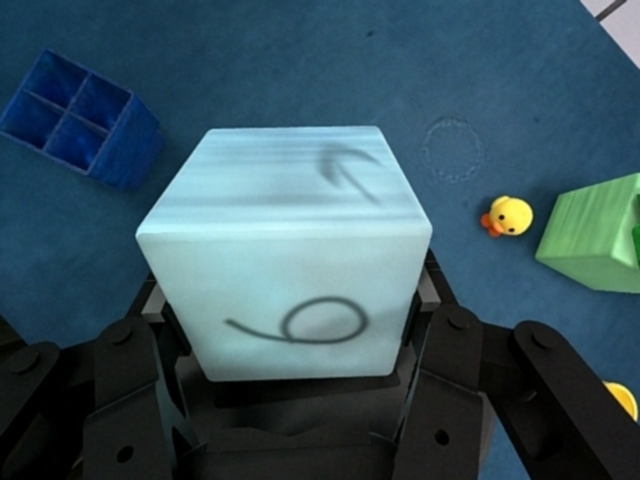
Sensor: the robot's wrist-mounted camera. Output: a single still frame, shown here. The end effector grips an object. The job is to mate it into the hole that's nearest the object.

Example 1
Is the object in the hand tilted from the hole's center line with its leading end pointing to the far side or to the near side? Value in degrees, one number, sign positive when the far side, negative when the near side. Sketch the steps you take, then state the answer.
If it were straight, the object would be seen about 49° from end-on
It's seen about 39° from end-on
Its back end leans 49 - 39 = 10° to the near side, so its leading end points to the far side
Answer: 10
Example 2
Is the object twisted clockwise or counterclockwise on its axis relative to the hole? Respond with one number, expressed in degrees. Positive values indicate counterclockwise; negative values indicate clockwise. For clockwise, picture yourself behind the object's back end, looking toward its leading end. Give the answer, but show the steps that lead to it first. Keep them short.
Across its leading end, its midline runs from [227, 307] to [374, 303]
Matched to the hole, that would run from [226, 312] to [372, 298]
So it's rolled about 5° clockwise
Answer: -5
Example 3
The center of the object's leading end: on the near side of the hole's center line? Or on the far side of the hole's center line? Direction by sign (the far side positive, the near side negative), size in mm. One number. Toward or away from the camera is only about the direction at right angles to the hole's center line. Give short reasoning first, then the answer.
Leading end at [301, 305], hole at [303, 327]
Gap along the axis ≈ 13.2 mm
Pushed straight in, it lands at [302, 326]
Its miss has a component of 0.7 px to the far side
Scale that way ≈ 1.49 px/mm
Offset = 0.7 / 1.49 = 0.5 mm
Answer: 0.5
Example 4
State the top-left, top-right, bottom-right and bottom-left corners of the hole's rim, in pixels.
[235, 287], [357, 277], [403, 385], [212, 409]
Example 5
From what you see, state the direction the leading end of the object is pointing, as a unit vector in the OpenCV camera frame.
[-0.01, 0.78, 0.63]
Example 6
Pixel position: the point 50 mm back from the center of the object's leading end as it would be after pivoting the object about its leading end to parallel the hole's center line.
[297, 205]
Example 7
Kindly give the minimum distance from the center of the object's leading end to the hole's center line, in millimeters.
0.7 mm
